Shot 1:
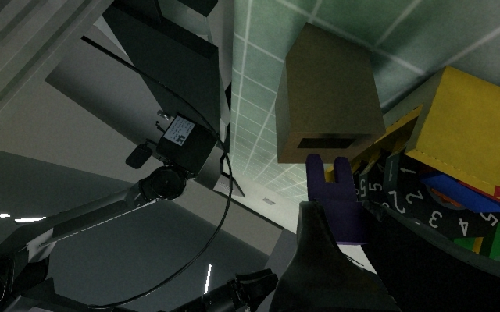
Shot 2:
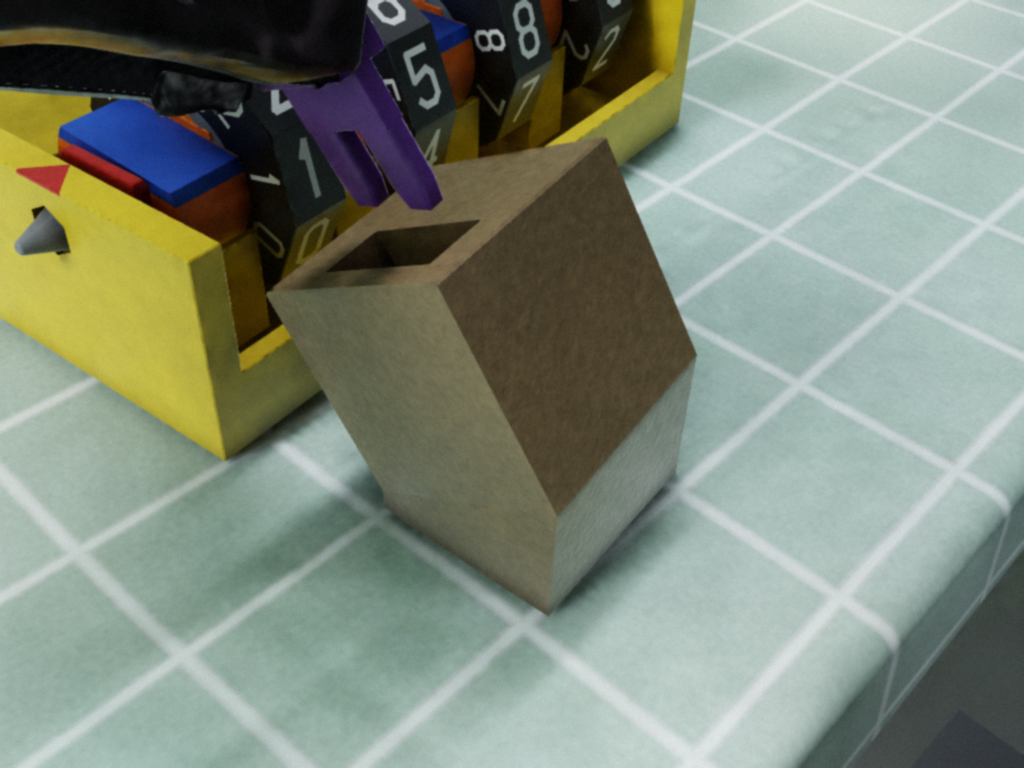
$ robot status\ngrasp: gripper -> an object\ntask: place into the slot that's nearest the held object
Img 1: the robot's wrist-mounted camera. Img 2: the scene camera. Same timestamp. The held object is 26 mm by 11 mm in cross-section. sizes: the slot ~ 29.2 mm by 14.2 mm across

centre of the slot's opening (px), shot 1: [325, 143]
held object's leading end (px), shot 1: [327, 156]
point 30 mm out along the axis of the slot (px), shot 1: [332, 197]
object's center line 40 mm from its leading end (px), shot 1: [336, 228]
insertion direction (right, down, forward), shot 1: [-0.01, -0.94, 0.35]
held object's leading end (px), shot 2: [401, 204]
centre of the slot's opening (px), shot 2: [400, 246]
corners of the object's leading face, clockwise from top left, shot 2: [358, 209], [373, 196], [448, 199], [432, 213]
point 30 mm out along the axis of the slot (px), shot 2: [318, 89]
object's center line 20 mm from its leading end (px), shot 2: [343, 107]
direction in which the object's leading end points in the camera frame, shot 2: [0.44, 0.74, 0.51]
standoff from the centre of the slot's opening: 5.2 mm
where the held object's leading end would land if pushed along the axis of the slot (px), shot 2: [414, 229]
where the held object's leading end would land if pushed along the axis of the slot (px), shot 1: [326, 147]
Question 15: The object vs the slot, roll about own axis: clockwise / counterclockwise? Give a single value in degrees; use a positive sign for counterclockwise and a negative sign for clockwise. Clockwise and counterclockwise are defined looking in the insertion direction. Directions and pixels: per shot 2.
-8
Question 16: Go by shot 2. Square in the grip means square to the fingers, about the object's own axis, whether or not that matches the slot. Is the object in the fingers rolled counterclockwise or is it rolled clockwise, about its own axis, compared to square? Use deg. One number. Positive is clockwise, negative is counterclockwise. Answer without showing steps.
+9
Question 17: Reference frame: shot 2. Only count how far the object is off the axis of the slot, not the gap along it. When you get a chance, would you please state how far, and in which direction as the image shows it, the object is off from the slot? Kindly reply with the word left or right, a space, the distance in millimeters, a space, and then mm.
right 3.5 mm
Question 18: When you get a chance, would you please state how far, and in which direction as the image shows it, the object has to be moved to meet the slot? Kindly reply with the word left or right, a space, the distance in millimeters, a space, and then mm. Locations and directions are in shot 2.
left 3.5 mm
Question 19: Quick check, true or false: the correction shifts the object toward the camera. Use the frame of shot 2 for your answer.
True
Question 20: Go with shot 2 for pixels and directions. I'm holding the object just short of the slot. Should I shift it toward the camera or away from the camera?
I should shift it toward the camera.
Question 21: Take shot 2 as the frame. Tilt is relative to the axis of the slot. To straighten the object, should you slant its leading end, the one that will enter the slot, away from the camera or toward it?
toward
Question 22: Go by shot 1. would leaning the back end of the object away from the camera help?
yes
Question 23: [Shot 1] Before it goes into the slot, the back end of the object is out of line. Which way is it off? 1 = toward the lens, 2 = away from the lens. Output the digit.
1
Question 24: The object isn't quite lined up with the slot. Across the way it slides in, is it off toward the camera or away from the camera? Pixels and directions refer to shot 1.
away
